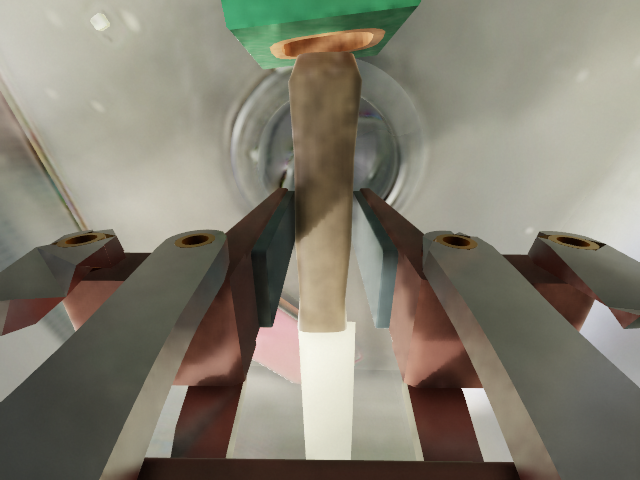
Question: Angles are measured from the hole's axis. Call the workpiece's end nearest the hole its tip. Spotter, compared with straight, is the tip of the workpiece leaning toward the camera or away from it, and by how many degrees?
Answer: Away from the camera, 4°

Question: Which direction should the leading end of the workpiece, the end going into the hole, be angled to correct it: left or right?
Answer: left

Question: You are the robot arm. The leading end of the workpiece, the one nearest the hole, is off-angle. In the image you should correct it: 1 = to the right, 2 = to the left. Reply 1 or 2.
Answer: 2

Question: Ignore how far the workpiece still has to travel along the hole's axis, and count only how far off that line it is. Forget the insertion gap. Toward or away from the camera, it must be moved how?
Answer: Toward the camera

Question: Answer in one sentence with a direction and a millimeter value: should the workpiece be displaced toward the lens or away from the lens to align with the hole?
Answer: It should be displaced 2.9 mm toward the lens.
